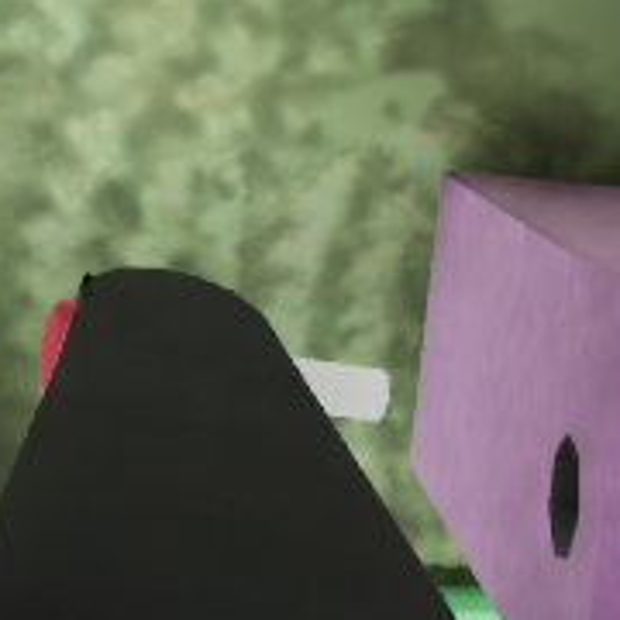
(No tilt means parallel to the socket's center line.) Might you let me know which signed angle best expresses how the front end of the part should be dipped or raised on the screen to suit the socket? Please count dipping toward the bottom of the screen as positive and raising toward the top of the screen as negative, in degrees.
-3°

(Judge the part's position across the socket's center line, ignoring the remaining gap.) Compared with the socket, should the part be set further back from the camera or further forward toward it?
Further forward

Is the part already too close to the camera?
No

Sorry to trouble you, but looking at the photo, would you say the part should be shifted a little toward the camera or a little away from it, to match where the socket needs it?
toward

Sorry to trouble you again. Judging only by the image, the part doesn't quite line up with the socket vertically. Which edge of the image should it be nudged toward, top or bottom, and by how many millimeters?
Bottom, 4 mm

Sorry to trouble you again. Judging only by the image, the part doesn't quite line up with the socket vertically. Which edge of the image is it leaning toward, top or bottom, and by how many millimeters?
Top, 4 mm

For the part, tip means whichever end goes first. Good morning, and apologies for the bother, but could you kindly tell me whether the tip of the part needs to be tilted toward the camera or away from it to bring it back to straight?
Toward
